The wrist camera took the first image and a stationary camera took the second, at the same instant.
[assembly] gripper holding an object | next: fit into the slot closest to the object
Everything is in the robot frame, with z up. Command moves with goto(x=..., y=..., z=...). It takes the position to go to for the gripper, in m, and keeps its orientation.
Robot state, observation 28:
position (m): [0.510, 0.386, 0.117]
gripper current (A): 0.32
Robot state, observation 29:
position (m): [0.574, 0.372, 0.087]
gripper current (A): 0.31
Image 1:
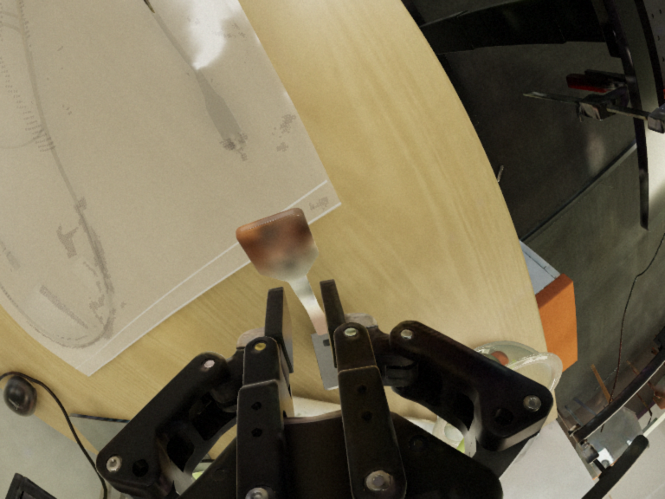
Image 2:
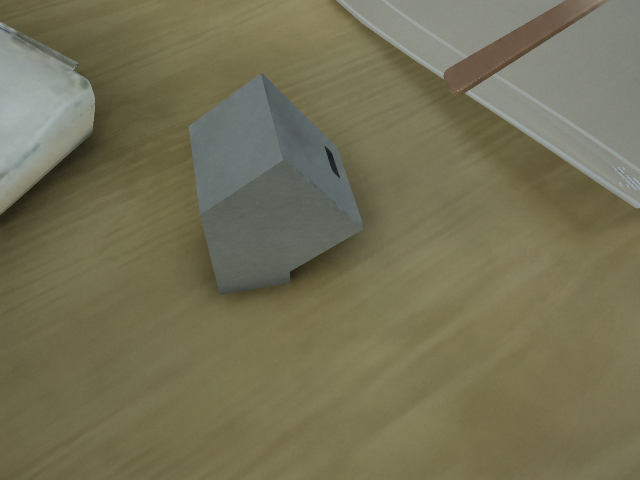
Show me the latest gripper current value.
0.31 A
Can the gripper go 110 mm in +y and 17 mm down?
goto(x=0.574, y=0.482, z=0.070)
